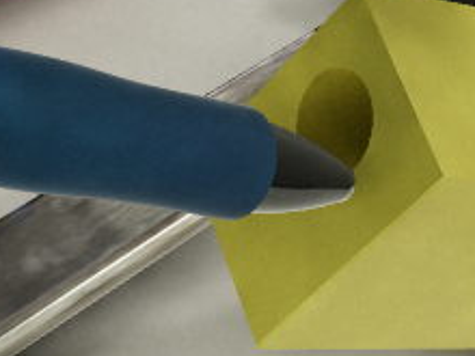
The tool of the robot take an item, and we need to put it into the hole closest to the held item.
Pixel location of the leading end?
(342, 183)
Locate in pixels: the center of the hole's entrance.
(333, 123)
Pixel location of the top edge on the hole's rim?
(339, 66)
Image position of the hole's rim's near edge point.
(372, 126)
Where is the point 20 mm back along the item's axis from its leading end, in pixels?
(202, 155)
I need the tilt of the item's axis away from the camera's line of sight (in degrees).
43
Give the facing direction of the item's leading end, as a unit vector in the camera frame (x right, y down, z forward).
[0.65, 0.15, 0.74]
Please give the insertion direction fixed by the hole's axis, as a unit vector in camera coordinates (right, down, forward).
[0.72, 0.08, 0.69]
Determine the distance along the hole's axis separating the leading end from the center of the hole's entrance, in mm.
1
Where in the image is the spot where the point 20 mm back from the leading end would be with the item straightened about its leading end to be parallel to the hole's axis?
(190, 169)
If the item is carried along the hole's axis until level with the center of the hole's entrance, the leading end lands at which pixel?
(348, 184)
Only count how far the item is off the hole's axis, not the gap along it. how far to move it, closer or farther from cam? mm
farther, 3 mm
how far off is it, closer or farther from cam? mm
closer, 3 mm
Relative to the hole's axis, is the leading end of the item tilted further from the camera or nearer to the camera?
Further
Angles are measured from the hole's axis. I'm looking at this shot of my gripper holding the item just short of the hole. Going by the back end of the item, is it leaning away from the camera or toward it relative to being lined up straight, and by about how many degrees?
Toward the camera, 4°
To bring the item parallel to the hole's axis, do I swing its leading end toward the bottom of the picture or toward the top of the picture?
Up
